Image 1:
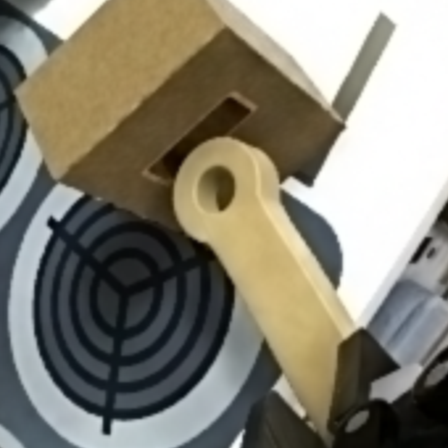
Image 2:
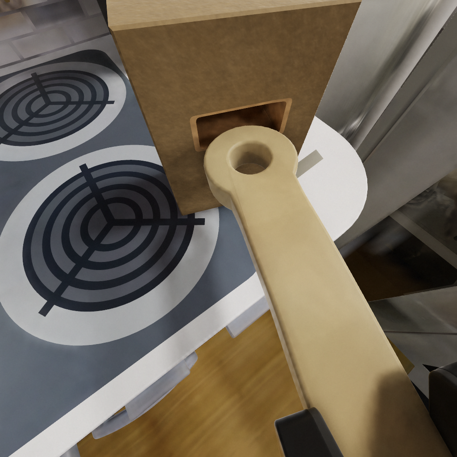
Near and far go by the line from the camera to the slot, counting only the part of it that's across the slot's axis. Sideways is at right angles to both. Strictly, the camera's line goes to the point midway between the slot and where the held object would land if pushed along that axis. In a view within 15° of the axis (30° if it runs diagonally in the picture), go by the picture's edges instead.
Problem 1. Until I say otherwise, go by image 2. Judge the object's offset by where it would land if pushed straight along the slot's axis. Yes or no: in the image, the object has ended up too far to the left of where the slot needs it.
Yes

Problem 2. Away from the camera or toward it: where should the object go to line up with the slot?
Toward it

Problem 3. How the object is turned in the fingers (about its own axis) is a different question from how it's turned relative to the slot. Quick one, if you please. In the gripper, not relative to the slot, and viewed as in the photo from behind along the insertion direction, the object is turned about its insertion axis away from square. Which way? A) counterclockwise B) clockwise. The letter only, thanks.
A

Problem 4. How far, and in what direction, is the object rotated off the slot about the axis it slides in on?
6 degrees counterclockwise
